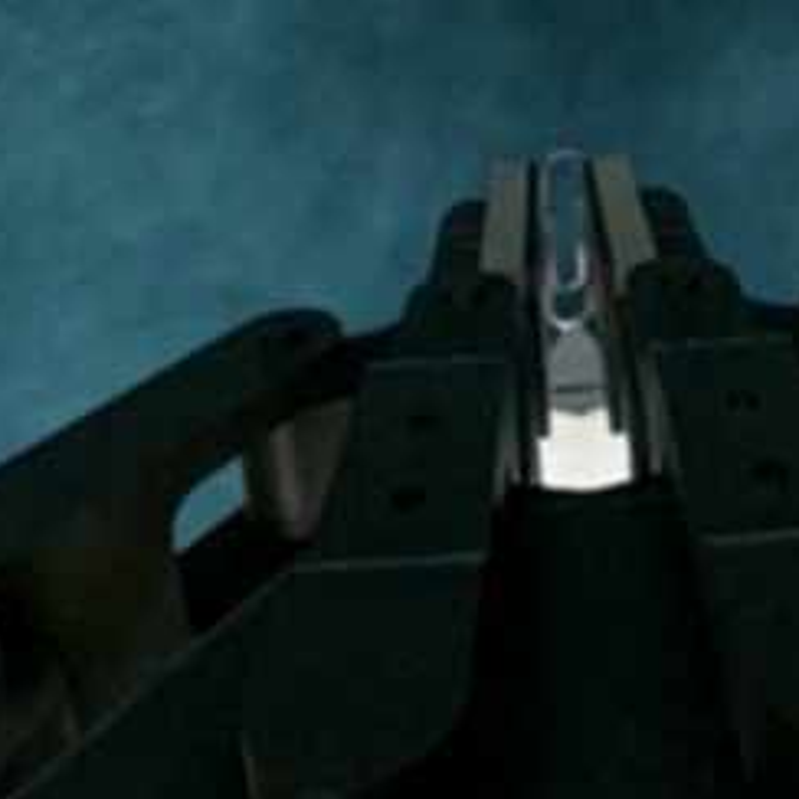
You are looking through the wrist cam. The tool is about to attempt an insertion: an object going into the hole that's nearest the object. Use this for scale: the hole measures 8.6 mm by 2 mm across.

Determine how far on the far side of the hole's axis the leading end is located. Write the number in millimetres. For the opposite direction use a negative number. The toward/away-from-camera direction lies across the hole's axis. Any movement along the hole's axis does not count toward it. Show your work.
Leading end at (571, 327), hole at (578, 388)
Gap along the axis ≈ 14.8 mm
Pushed straight in, it lands at (578, 413)
Its miss has a component of 24.4 px to the near side
Scale that way ≈ 3.62 px/mm
Offset = 24.4 / 3.62 = 6.7 mm
Answer: -6.7
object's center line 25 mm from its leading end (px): (561, 175)
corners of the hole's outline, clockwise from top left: (552, 387), (604, 382), (605, 389), (552, 394)
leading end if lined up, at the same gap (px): (571, 306)
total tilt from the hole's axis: 1°
